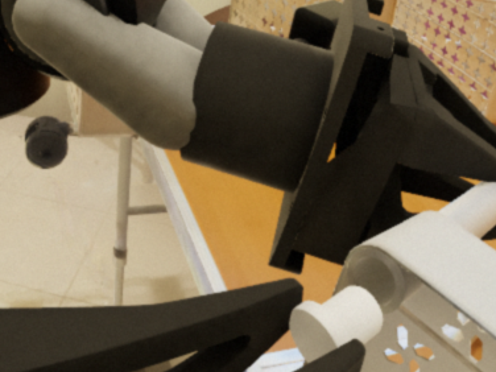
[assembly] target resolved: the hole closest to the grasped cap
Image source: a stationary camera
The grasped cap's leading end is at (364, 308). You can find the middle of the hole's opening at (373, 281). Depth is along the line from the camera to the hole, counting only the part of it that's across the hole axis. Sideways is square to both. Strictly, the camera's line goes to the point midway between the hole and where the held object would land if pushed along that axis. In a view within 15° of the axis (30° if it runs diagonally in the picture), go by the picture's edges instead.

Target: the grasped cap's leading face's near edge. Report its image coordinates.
(377, 300)

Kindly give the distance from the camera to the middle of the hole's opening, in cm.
14.8 cm

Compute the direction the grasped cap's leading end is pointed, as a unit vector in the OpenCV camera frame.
[0.87, -0.42, 0.25]

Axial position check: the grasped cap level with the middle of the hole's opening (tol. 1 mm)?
No

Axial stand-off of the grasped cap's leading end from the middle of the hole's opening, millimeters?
16 mm

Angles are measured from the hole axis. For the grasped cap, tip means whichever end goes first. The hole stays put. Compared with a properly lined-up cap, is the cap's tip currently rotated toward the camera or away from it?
The tip is rotated 14.3° toward the camera.

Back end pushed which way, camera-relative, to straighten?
Toward the camera.

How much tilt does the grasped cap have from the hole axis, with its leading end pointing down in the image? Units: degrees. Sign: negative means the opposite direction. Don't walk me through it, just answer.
-1.8

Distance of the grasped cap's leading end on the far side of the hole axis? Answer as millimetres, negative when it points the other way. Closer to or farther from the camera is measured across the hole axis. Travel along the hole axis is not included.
-8

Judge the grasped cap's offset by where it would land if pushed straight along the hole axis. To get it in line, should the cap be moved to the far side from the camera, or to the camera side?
To the far side from the camera, 8 mm.

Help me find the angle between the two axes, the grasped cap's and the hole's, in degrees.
14.4°
